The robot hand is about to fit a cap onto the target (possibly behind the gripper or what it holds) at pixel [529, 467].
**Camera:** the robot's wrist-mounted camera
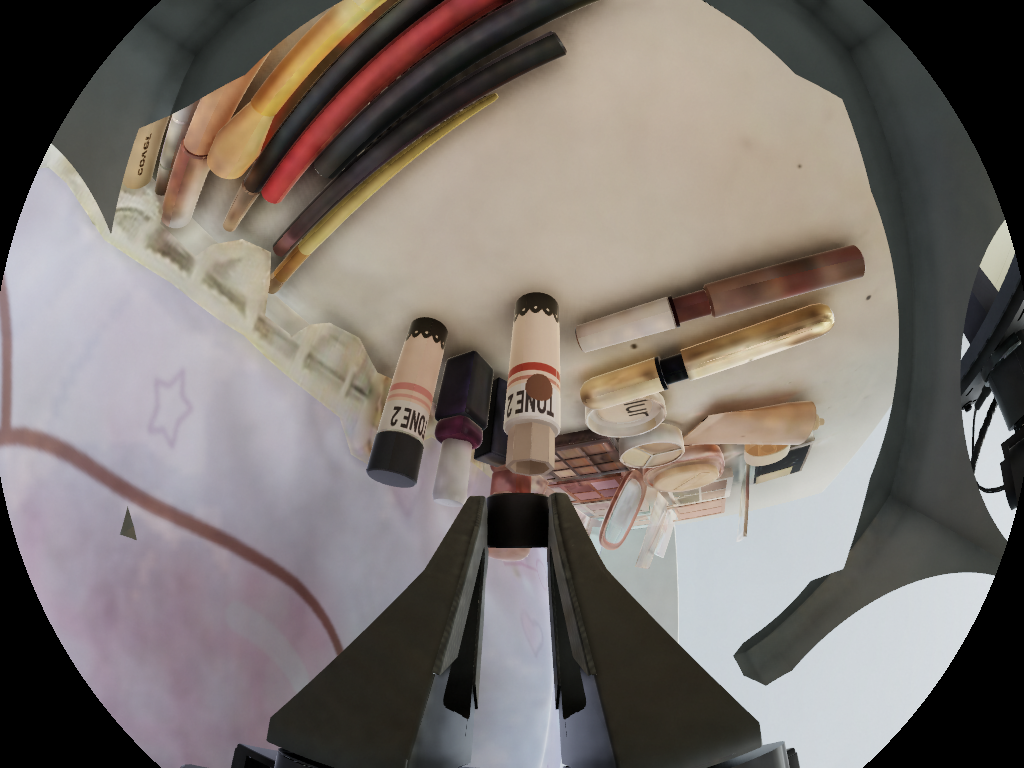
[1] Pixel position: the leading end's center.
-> (517, 496)
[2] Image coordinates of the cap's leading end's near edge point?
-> (518, 492)
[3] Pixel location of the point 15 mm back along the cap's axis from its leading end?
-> (518, 544)
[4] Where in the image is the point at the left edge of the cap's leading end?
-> (486, 496)
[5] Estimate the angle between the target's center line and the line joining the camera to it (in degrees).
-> 68.6°
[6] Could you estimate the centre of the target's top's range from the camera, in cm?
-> 11.3 cm
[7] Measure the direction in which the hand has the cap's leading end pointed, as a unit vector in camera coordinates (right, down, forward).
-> [0.00, -0.90, 0.43]
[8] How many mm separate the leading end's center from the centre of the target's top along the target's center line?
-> 9.0 mm
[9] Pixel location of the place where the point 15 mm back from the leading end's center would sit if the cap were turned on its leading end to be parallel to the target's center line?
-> (514, 543)
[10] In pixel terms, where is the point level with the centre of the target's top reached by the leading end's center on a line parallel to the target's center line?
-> (519, 470)
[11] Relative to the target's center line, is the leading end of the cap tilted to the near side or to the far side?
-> Near side
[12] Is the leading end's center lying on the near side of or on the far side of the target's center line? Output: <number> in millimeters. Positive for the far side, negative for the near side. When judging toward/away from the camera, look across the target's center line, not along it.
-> +2.7
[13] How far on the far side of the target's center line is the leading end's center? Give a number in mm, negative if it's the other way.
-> +2.7
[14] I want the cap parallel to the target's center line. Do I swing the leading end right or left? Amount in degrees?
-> Right, 3.9°
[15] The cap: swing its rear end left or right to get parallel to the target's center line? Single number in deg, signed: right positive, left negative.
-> -3.9
